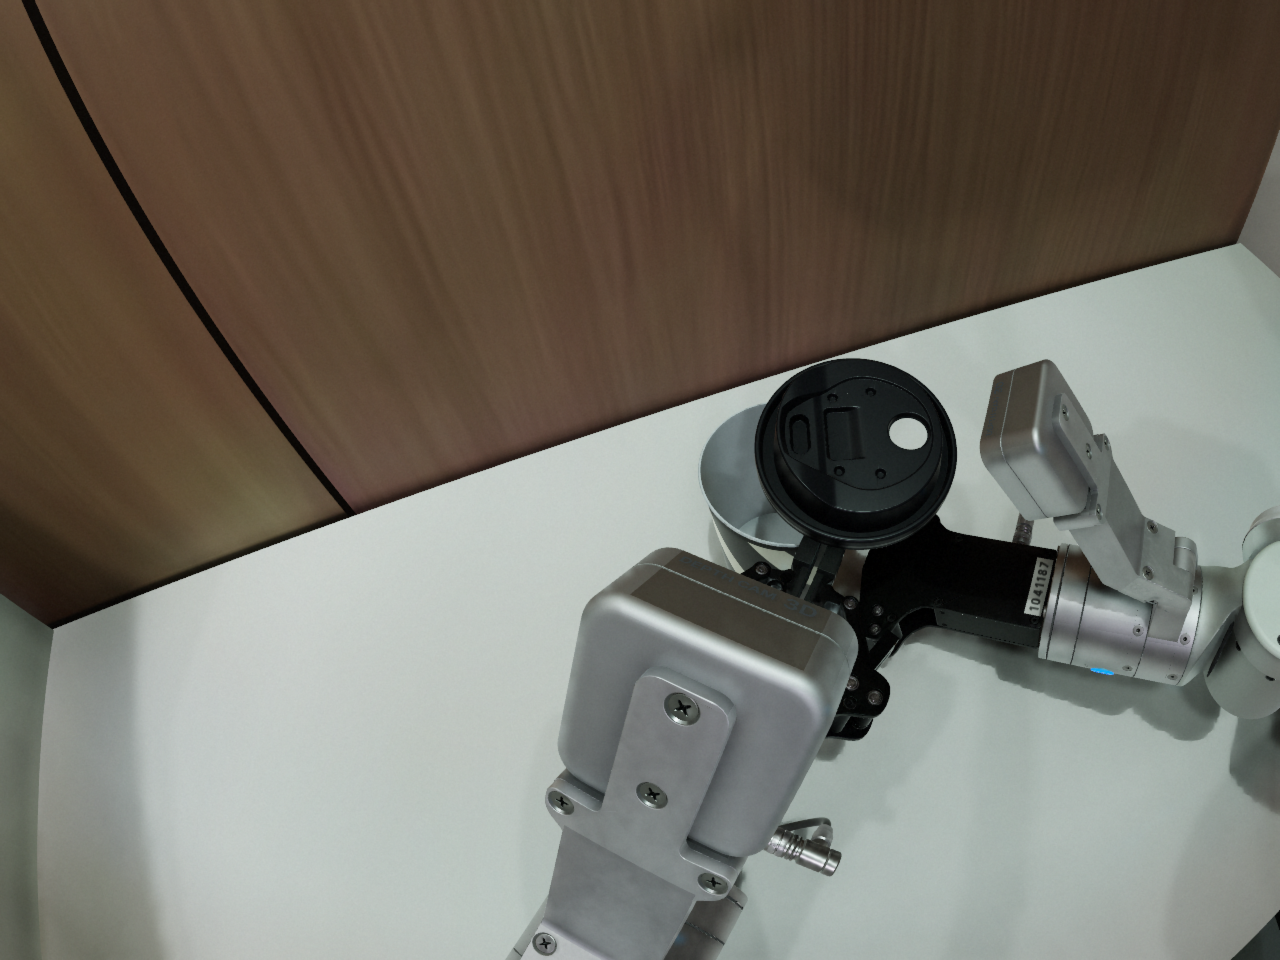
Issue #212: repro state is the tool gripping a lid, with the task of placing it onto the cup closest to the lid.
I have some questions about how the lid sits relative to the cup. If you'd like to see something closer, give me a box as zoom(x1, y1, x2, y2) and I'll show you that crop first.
zoom(610, 330, 1060, 780)
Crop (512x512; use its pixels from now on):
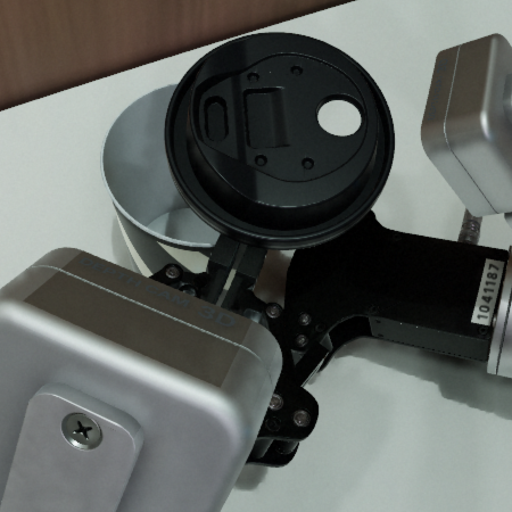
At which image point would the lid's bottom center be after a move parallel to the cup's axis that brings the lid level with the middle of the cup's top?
(271, 178)
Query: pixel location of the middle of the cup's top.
(203, 156)
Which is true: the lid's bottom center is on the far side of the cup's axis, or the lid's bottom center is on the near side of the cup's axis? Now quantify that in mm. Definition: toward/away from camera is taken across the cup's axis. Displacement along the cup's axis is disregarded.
near side, 6.4 mm
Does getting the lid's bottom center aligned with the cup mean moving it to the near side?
no
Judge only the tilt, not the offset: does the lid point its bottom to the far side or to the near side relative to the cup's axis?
far side
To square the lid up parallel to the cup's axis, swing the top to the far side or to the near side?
far side
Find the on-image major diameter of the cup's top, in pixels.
206 px
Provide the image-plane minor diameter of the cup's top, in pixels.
165 px
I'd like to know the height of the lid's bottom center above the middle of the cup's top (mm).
25.6 mm
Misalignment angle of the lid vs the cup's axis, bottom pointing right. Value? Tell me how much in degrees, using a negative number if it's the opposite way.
2
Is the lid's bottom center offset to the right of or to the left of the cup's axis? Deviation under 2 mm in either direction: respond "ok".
right
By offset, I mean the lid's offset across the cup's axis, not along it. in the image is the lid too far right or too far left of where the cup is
too far right
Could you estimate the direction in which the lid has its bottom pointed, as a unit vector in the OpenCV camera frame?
[0.23, 0.41, 0.88]
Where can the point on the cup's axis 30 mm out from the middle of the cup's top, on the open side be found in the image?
(206, 109)
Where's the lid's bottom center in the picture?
(279, 139)
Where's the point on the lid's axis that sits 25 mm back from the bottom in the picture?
(283, 108)
